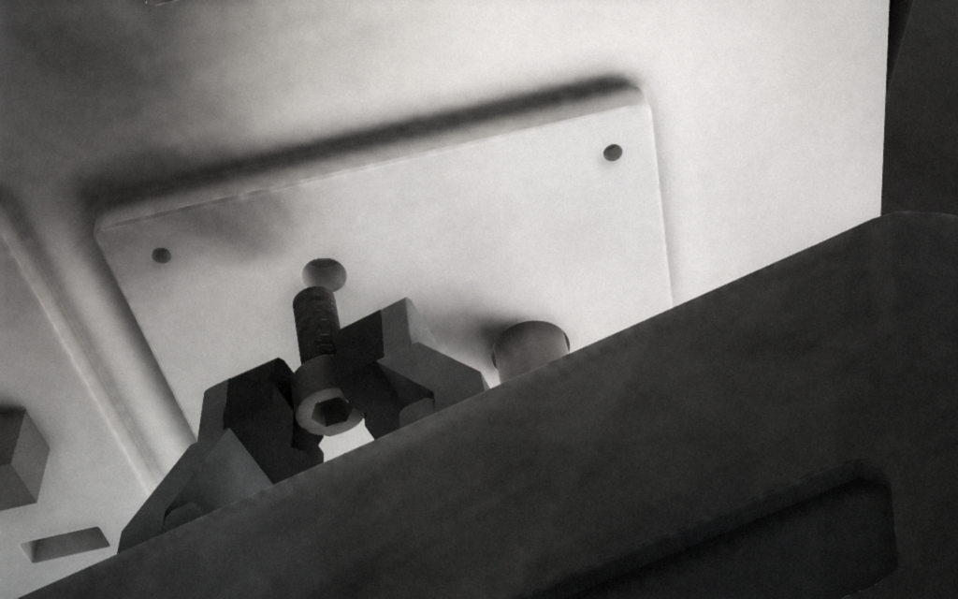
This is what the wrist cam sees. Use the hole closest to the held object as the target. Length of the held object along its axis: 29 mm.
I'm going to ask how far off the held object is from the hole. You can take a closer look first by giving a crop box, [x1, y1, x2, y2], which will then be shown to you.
[210, 170, 490, 450]
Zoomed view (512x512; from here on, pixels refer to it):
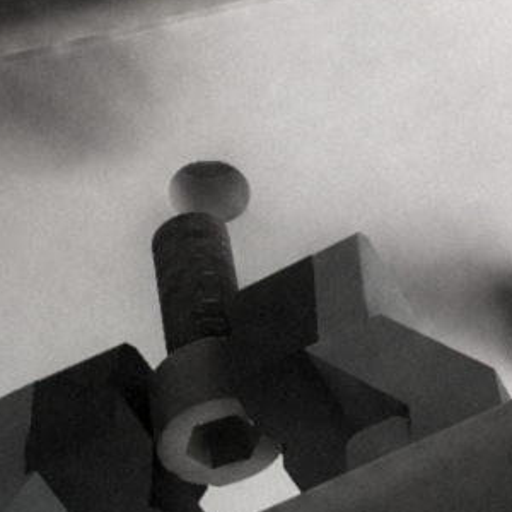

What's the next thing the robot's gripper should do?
Tilt the held object's rear end 6 deg to the left and 5 deg toward the viewer, pivoting on its leading end. Shift the held object 2 mm to the right and 4 mm away from the viewer. Then slide it straight in.
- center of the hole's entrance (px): (208, 193)
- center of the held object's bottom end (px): (190, 239)
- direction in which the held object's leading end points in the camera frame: [-0.21, -0.68, 0.70]
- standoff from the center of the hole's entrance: 13 mm
